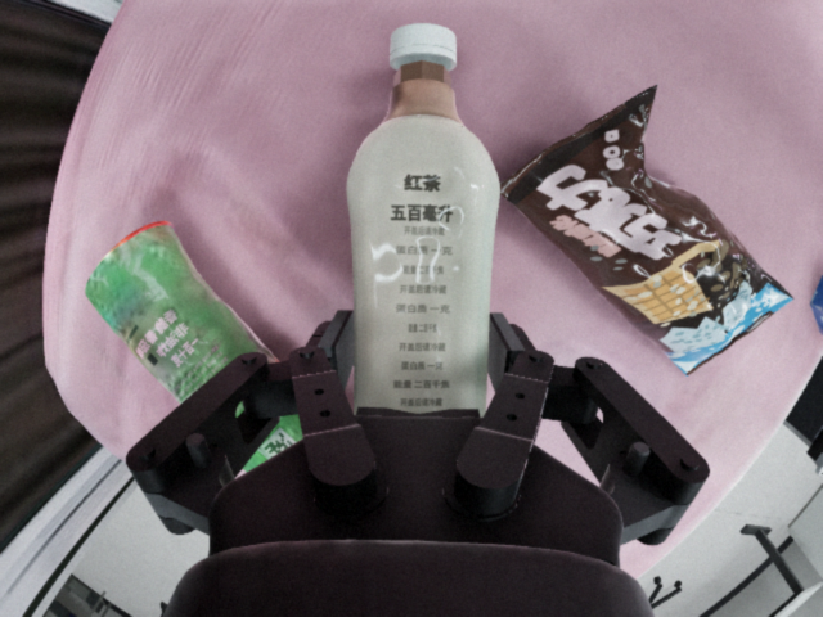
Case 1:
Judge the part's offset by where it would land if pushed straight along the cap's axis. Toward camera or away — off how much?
3.7 mm toward the camera.

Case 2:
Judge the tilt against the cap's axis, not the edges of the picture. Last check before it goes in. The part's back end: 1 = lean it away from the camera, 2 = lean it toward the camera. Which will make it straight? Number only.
1

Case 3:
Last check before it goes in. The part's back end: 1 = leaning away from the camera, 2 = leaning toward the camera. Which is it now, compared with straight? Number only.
2

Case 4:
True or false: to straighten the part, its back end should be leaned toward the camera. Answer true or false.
false
